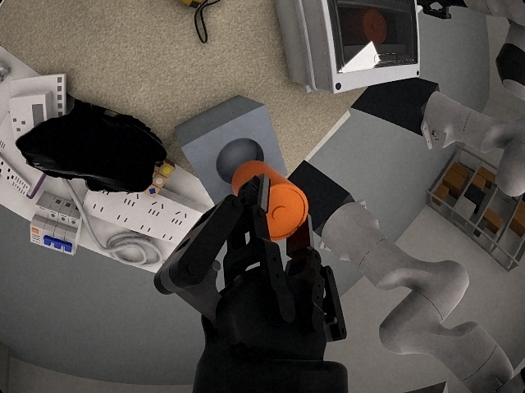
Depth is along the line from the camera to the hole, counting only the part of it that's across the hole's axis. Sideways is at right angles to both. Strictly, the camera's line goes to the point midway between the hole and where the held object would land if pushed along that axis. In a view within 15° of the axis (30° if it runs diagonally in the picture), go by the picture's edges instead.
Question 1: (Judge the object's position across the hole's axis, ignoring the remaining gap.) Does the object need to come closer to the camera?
Yes.
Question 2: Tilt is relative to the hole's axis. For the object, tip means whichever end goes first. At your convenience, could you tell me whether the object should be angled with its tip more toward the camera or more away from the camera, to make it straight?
Toward
